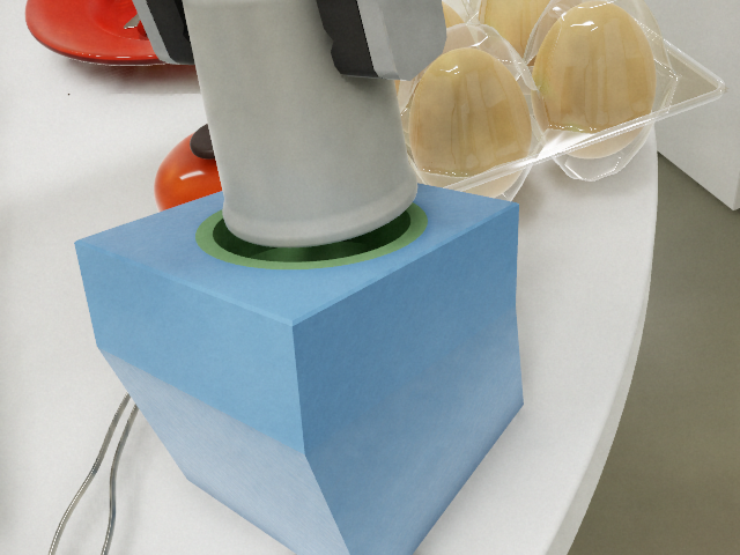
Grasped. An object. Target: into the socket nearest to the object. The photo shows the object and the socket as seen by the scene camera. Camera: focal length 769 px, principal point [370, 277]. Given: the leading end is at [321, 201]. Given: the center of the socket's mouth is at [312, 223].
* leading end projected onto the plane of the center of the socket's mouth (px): [322, 221]
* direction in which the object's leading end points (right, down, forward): [0.15, 0.85, 0.51]
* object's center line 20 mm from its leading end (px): [305, 120]

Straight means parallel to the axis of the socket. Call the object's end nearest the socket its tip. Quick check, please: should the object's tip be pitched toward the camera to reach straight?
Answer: Yes

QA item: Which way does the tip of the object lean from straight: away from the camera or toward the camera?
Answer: The tip leans 6° away from the camera.
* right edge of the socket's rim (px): [409, 216]
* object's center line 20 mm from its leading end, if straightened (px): [314, 116]

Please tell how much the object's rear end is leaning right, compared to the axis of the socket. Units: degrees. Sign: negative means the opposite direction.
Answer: -6

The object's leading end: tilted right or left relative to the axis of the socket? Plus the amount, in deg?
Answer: 6° right
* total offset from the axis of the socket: 2.6 mm
